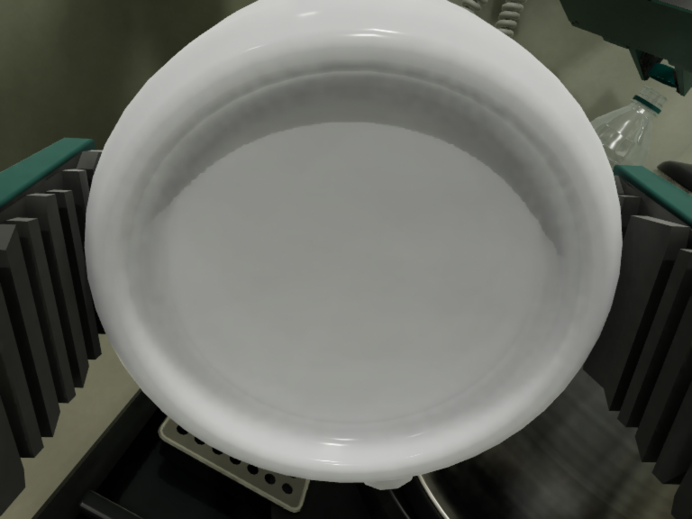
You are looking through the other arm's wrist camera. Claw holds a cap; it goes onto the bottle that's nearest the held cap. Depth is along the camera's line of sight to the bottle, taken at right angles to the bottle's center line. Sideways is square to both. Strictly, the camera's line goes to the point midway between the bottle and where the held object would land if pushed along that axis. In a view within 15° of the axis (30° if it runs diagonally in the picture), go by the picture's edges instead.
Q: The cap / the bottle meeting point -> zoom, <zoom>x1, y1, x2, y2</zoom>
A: <zoom>590, 30, 690, 130</zoom>
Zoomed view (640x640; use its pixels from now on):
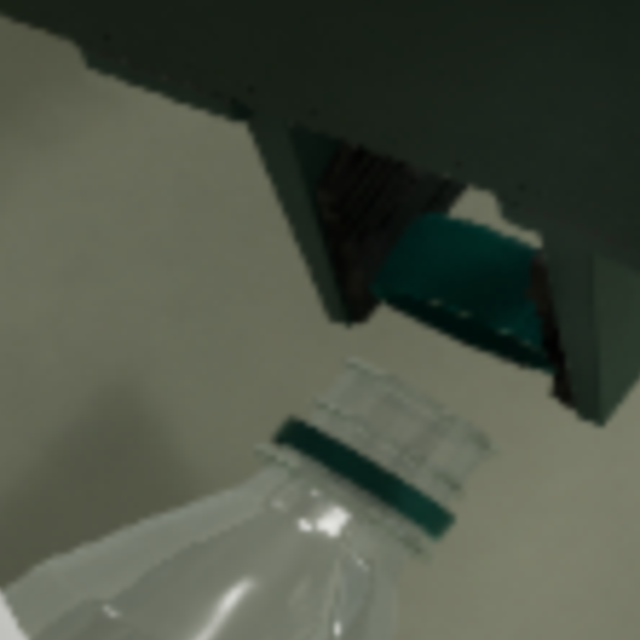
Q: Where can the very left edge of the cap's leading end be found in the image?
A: [368, 286]
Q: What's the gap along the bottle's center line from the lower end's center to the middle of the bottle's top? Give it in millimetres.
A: 11 mm
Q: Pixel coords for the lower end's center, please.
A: [468, 330]
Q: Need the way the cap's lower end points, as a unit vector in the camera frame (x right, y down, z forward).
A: [-0.41, 0.84, 0.35]
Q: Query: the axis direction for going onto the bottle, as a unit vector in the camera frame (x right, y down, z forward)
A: [-0.49, 0.77, 0.41]
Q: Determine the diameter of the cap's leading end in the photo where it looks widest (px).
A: 220 px
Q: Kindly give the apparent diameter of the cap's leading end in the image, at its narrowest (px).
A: 29 px
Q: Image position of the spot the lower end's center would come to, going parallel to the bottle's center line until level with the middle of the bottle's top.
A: [416, 395]
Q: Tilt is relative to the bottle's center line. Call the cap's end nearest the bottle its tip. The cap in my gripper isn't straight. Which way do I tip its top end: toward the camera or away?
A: Toward the camera.
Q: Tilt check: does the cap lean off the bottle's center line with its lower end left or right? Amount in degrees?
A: right, 7°
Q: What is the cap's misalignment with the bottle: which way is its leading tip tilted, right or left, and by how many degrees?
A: Right, 7 degrees
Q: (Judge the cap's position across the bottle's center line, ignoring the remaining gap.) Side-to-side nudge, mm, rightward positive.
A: 2 mm
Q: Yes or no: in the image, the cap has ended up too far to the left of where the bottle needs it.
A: Yes
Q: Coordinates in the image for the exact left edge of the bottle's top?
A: [344, 354]
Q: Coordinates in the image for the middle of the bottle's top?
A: [424, 402]
